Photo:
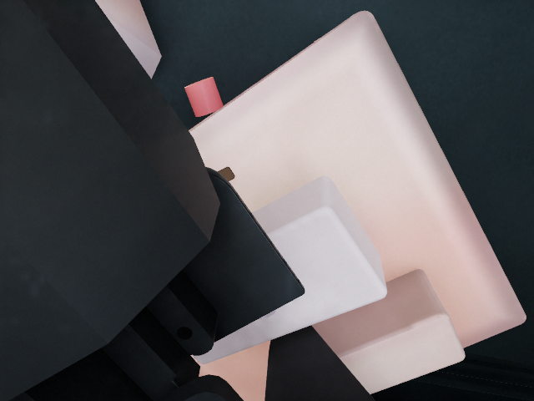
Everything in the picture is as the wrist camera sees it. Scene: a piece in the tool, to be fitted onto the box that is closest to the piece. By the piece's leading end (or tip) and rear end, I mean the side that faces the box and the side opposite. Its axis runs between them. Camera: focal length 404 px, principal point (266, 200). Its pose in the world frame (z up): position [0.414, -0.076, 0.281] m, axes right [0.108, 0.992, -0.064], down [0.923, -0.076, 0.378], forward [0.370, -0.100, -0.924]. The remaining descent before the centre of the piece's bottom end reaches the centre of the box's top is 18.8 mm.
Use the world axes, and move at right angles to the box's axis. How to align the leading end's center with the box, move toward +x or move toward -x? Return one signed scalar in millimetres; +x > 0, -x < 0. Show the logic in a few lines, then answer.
Move to the right ≈ 12.6 mm, along [0.16, 0.99, 0.00]
Move away from the viewer ≈ 17.4 mm, along [0.99, -0.16, 0.00]
x: 12.6 × 0.16 + 17.4 × 0.99 = 19.2 mm
So: 19.2
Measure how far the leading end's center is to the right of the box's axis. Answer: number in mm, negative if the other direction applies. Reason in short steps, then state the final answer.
Leading end at (262, 258), box at (292, 273)
Gap along the axis ≈ 18.8 mm
Pushed straight on, it lands at (265, 235)
Its miss has a component of 29.2 px to the left
Scale that way ≈ 2.32 px/mm
Offset = 29.2 / 2.32 = 12.6 mm
So: -12.6
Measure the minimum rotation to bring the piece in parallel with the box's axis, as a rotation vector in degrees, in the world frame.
[-3, -8, 0]
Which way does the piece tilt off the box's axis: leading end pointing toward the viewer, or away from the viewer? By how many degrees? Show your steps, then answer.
Leading end at (262, 258)
10 mm back along its center line: (259, 276)
If it were straight, that would be at (260, 272)
The difference has a component of 3.7 px away from the viewer
At about 2.38 px/mm, that's 3.7 / 2.38 = 1.6 mm
Its rear end leans asin(1.6 / 10) = 9° that way, so its leading end points toward the viewer
So: 9° toward
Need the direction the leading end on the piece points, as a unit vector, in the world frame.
[-0.15, 0.05, -0.99]
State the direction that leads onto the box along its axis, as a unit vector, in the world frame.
[0.00, 0.00, -1.00]
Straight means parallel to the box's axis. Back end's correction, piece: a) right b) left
a
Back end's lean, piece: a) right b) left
b
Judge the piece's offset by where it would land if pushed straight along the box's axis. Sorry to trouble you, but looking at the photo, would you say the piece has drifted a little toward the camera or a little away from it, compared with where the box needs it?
toward
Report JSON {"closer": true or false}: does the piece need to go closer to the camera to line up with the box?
{"closer": false}
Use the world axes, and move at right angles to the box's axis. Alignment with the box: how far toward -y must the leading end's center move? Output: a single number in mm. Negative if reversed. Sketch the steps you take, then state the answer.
Move to the right ≈ 12.6 mm, along [0.16, 0.99, 0.00]
Move away from the viewer ≈ 17.4 mm, along [0.99, -0.16, 0.00]
y: 12.6 × 0.99 + 17.4 × -0.16 = 9.7 mm
So: -9.7
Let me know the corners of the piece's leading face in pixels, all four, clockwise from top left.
(153, 261), (327, 171), (381, 254), (213, 324)
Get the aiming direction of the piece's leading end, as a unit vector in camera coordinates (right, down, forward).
[0.10, -0.51, 0.85]
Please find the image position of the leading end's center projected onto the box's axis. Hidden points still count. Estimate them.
(292, 299)
